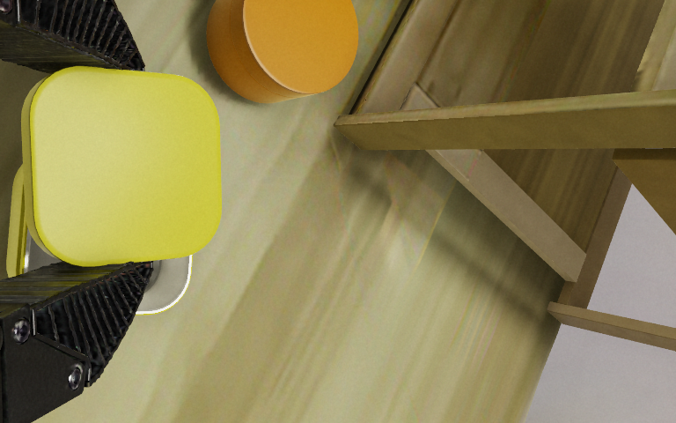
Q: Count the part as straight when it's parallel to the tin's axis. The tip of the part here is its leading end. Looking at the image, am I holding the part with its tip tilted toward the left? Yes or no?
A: Yes
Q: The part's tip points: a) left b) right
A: a
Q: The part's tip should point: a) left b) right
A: b
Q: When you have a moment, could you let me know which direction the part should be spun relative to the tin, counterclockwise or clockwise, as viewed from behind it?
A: Clockwise
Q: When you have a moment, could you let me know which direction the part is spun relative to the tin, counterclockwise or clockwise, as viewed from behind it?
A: Counterclockwise
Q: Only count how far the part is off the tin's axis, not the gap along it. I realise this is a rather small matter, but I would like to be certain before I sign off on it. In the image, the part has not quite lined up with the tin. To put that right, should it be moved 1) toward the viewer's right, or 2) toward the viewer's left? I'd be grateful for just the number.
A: 1
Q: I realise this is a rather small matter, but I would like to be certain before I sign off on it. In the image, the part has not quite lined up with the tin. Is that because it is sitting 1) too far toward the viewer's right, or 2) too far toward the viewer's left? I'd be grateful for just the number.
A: 2
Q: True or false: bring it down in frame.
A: True
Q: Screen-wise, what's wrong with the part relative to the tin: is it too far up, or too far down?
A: It's too far up on the screen.
